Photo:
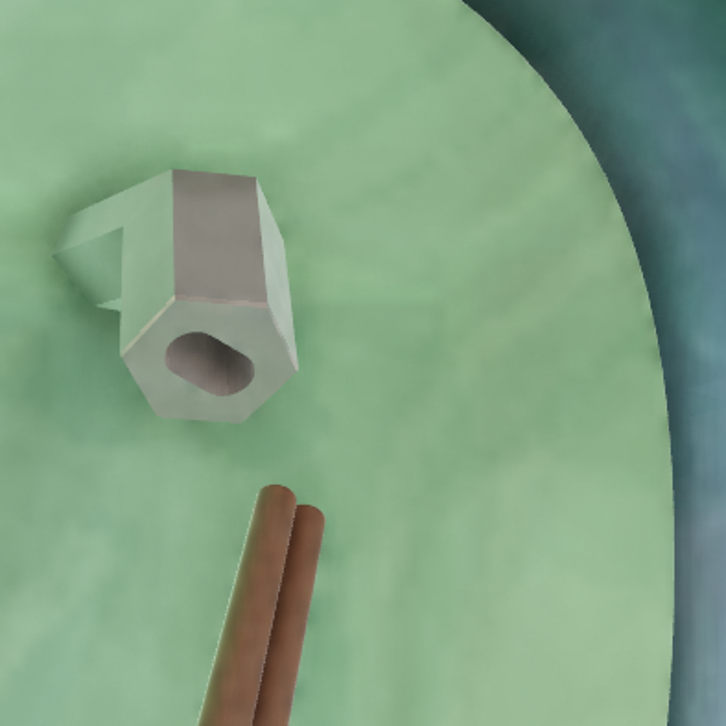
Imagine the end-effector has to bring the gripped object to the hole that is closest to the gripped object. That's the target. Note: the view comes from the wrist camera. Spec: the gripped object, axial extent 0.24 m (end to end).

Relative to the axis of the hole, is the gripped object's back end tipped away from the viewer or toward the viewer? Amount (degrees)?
away, 1°
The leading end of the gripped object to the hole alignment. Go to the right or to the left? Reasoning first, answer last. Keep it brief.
Leading end at (292,504), hole at (209,364)
Gap along the axis ≈ 15.5 mm
Pushed straight in, it lands at (281,398)
Its miss has a component of 69.4 px to the right
Scale that way ≈ 9.46 px/mm
Offset = 69.4 / 9.46 = 7.3 mm
=> left
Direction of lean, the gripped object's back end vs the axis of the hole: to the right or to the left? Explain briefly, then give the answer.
Leading end at (292,504)
20 mm back along its center line: (255,671)
If it were straight, that would be at (308,669)
The difference has a component of 53.0 px to the left
At about 11.22 px/mm, that's 53.0 / 11.22 = 4.7 mm
Its back end leans asin(4.7 / 20) = 14° that way, so its leading end points to the right
=> left
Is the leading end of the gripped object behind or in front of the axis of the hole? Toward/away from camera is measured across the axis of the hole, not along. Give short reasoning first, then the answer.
Leading end at (292,504), hole at (209,364)
Gap along the axis ≈ 15.5 mm
Pushed straight in, it lands at (281,398)
Its miss has a component of 39.4 px away from the viewer
Scale that way ≈ 7.06 px/mm
Offset = 39.4 / 7.06 = 5.6 mm
=> behind
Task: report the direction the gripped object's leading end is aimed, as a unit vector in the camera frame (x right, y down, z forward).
[0.23, -0.76, 0.60]
